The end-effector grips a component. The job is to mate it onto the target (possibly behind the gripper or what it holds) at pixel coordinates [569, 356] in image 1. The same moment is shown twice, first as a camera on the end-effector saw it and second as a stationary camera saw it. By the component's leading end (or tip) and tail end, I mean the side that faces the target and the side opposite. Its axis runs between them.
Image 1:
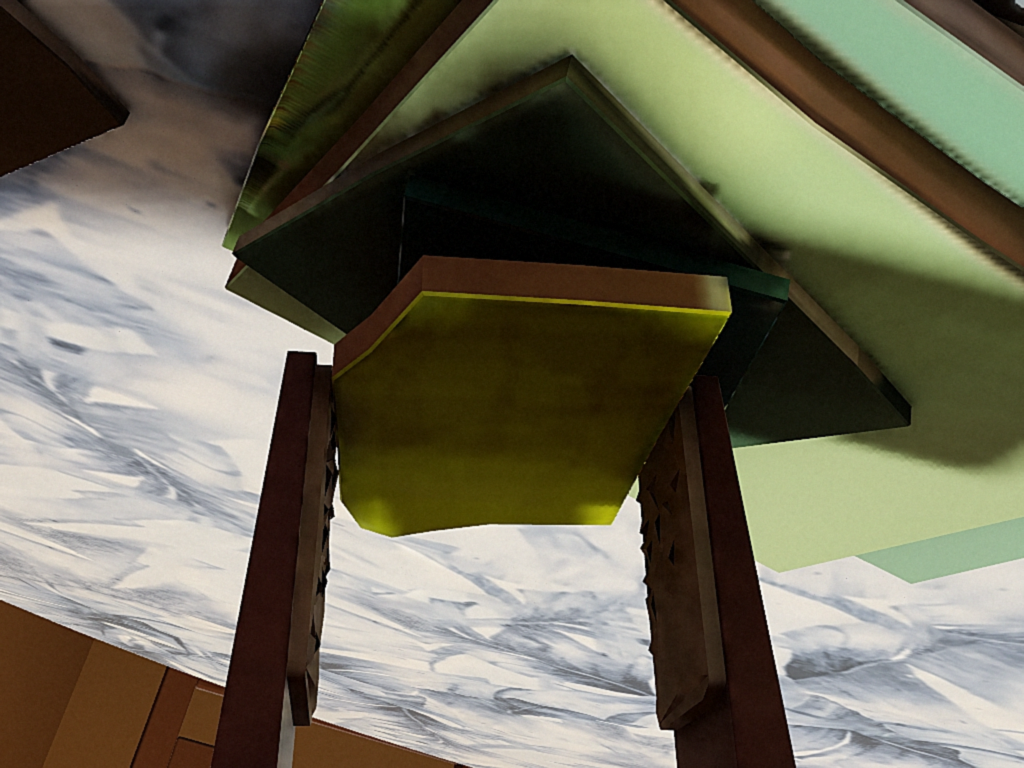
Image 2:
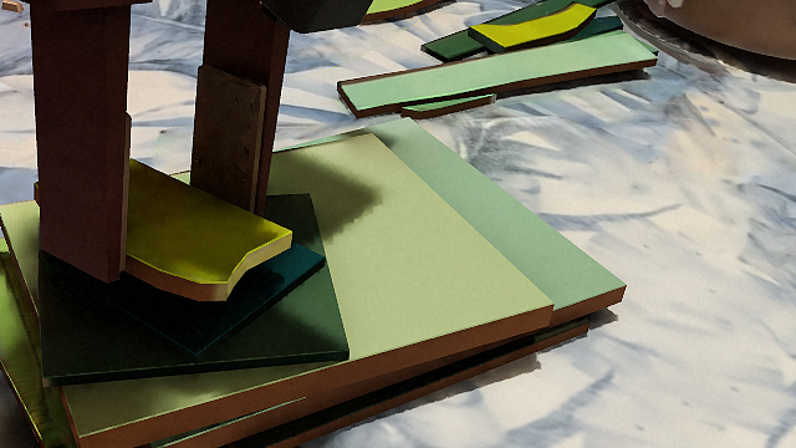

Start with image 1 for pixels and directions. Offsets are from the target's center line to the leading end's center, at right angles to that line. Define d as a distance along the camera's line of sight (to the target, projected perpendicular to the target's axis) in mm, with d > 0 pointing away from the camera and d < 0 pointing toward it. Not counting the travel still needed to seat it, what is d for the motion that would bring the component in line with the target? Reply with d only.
1.9
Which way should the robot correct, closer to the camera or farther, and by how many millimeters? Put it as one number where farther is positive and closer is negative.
+1.9 mm
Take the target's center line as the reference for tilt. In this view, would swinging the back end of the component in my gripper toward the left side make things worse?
No
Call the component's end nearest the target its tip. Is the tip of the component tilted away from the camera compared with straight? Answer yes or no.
yes
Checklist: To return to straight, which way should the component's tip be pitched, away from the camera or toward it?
The tip should be pitched 3° toward the camera.
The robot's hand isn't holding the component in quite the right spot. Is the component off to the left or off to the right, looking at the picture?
It's off to the left.
